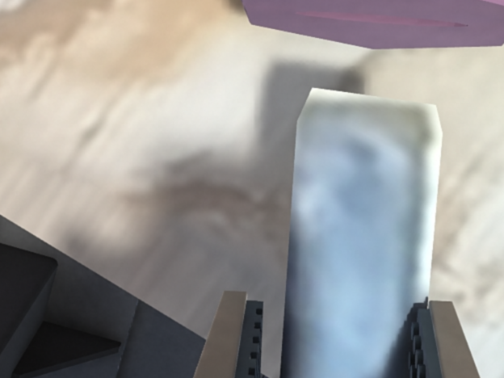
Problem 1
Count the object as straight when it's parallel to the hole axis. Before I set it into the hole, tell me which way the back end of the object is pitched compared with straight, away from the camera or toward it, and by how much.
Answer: Away from the camera by 5°

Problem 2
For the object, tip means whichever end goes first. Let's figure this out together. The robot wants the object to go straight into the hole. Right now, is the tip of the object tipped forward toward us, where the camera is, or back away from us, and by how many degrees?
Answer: Forward toward us, 5 degrees.

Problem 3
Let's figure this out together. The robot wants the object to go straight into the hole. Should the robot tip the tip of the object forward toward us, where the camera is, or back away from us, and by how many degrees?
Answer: Back away from us, 5 degrees.

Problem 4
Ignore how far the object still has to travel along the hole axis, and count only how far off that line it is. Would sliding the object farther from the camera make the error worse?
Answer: Yes

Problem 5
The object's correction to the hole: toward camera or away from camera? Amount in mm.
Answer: Toward camera, 2.7 mm.
